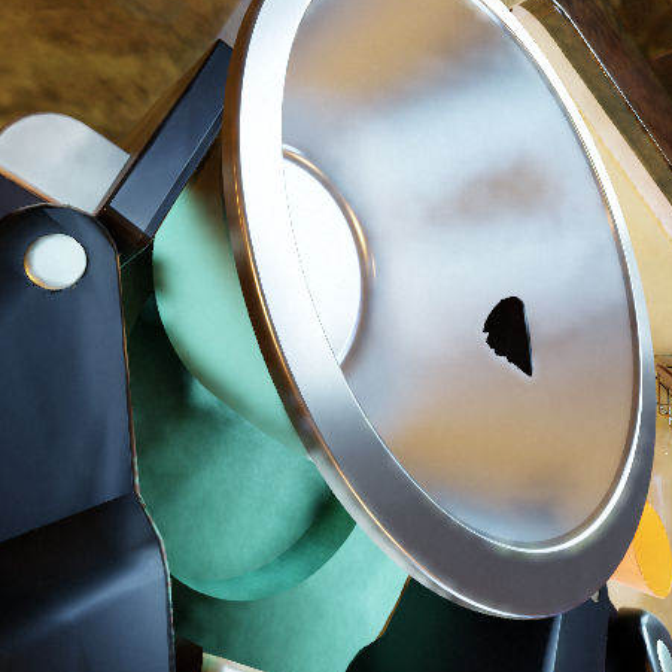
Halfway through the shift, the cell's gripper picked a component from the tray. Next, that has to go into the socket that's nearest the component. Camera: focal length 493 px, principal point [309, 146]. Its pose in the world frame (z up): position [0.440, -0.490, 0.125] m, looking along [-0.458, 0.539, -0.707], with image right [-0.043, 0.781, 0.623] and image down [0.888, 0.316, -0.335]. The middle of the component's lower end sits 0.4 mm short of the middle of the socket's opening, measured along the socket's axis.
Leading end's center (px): [275, 265]
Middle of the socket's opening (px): [276, 387]
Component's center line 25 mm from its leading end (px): [351, 243]
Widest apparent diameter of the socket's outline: 373 px
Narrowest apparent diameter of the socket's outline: 274 px
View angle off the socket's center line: 35°
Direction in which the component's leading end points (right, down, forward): [-0.63, 0.33, 0.70]
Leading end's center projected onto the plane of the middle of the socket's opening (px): [274, 265]
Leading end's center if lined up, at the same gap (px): [278, 387]

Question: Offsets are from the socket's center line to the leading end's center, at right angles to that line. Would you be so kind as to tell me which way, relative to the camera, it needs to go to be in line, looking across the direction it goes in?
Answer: Toward the camera

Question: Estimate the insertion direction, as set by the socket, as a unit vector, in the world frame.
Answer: [0.00, 0.00, -1.00]

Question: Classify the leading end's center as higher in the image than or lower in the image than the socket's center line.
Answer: Higher

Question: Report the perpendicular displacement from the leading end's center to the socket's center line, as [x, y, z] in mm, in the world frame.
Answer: [24.9, 2.8, 0.0]

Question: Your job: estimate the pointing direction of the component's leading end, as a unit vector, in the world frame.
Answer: [0.00, -0.01, -1.00]

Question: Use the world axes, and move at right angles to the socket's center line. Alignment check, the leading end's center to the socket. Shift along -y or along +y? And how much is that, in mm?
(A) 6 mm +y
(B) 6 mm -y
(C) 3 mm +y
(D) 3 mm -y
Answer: C

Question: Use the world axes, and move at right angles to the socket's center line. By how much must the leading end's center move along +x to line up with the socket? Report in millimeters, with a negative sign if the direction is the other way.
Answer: +25
